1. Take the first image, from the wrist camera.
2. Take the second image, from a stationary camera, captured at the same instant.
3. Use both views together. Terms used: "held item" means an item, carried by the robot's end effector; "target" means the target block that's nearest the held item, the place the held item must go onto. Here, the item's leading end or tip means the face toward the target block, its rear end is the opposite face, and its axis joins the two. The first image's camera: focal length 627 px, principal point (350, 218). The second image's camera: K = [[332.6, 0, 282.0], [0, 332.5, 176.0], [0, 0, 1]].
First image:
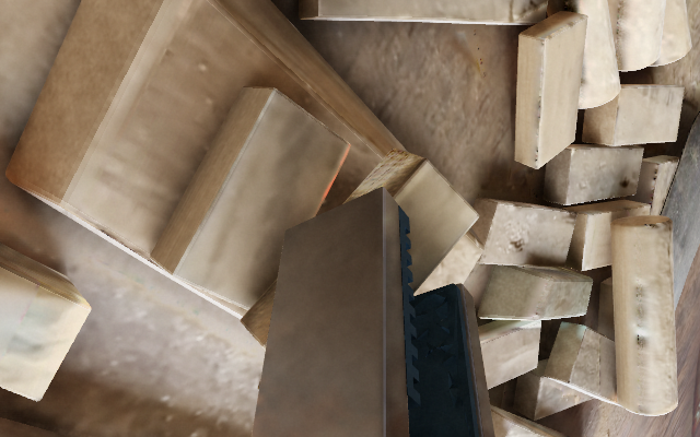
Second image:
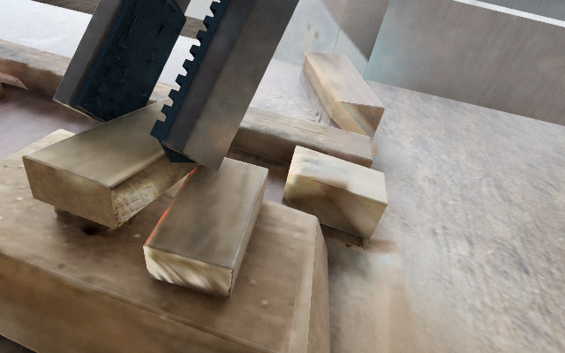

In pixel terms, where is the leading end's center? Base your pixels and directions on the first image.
(348, 256)
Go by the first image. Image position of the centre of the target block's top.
(269, 206)
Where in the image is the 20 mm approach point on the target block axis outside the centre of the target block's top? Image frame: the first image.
(319, 226)
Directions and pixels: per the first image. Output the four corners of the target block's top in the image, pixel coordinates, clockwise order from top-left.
(274, 84), (355, 144), (264, 319), (168, 278)
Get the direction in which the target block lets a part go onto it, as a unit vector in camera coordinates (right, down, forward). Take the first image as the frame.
[-0.58, -0.21, 0.79]
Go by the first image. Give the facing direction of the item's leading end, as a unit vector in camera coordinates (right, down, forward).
[-0.52, -0.29, 0.80]
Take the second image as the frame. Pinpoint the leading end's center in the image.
(148, 167)
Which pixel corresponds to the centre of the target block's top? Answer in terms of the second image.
(215, 200)
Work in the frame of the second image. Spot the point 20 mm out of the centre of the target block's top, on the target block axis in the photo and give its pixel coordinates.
(218, 147)
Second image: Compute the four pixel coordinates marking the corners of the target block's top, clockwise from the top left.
(202, 150), (270, 167), (233, 271), (139, 246)
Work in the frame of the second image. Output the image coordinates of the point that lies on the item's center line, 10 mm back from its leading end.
(147, 138)
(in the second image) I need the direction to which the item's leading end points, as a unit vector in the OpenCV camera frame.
[-0.19, 0.81, 0.55]
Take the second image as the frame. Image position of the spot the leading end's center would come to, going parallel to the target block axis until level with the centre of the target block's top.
(150, 181)
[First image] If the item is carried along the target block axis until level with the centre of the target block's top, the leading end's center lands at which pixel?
(335, 250)
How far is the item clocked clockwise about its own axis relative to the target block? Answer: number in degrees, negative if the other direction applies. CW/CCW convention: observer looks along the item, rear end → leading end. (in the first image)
14
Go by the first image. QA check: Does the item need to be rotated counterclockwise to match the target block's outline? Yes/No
Yes
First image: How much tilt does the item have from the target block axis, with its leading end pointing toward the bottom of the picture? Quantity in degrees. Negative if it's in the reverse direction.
-6
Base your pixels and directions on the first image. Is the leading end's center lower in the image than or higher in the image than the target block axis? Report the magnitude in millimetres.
Lower, 3 mm
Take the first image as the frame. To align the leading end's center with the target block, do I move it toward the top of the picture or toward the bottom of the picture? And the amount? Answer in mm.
Up, 3 mm
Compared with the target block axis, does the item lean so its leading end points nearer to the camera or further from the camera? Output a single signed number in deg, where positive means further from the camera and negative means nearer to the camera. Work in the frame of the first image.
1
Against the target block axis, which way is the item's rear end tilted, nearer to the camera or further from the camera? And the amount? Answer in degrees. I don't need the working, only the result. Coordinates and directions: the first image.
Nearer, 1°
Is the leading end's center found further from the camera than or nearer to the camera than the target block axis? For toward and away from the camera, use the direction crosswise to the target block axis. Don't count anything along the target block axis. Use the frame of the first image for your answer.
Further
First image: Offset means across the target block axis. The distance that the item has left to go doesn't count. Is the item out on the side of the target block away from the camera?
Yes
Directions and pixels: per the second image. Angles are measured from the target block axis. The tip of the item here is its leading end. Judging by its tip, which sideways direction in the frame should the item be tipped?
Right
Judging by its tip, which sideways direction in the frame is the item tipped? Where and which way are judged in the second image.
Left
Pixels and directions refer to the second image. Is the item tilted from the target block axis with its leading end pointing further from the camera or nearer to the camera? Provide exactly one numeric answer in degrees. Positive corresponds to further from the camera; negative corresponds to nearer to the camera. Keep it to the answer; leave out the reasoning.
-5
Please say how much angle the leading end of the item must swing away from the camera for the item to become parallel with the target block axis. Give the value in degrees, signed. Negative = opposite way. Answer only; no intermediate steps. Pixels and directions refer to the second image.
5
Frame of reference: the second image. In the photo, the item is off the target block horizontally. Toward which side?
The left side
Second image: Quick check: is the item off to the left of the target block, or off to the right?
It's off to the left.
